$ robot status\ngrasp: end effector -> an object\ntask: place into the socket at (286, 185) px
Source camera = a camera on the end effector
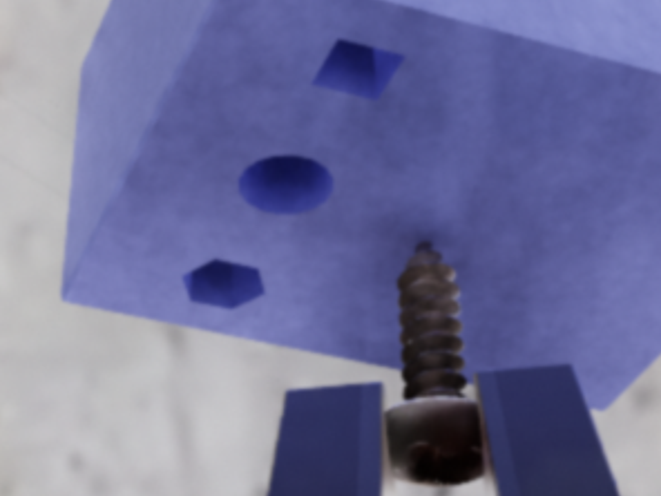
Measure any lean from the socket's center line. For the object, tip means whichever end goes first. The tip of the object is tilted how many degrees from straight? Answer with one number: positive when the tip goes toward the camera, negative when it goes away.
+3°
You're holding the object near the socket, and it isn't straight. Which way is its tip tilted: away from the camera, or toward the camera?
toward
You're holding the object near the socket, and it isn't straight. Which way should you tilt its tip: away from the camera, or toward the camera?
away
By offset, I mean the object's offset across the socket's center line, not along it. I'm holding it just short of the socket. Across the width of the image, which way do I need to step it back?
To the left.
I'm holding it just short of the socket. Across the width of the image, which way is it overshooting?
To the right.
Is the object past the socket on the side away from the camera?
Yes
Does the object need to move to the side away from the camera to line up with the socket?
No
